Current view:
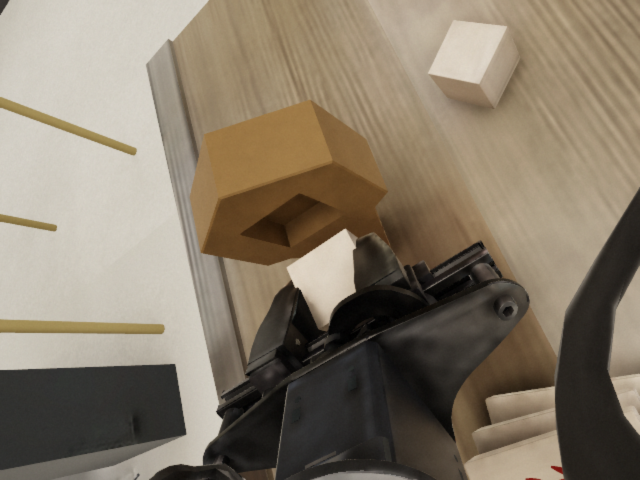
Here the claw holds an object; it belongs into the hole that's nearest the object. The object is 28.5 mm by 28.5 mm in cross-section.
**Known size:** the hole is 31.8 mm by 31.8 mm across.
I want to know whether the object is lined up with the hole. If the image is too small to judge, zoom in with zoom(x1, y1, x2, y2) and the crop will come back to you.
zoom(190, 110, 420, 340)
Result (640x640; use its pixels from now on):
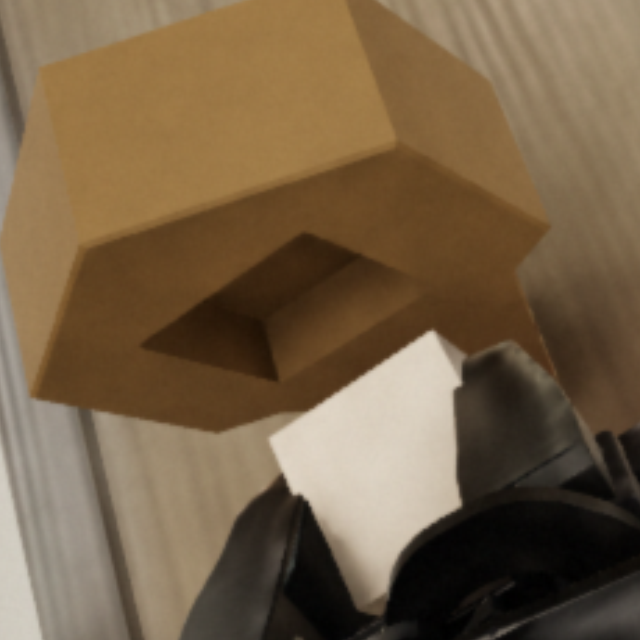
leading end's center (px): (390, 408)
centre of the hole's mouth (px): (291, 315)
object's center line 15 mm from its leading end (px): (433, 494)
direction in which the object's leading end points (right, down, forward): [-0.40, -0.80, 0.45]
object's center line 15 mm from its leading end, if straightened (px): (421, 501)
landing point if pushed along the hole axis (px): (364, 330)

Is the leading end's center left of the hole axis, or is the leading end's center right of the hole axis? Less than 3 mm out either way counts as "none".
right

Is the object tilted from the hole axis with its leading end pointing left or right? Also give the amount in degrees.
left, 7.5°

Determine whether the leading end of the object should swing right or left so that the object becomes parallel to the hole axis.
right

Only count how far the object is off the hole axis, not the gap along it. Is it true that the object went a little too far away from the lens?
Yes

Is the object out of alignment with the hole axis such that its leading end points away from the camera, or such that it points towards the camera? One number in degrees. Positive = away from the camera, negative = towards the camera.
3.8

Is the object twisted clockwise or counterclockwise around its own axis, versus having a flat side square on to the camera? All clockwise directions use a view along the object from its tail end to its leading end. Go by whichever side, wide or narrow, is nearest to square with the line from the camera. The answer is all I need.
counterclockwise

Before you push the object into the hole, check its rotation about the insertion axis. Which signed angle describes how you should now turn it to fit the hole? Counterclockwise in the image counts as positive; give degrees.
+10.9°

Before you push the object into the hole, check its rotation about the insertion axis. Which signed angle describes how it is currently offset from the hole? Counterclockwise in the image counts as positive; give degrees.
-10.9°
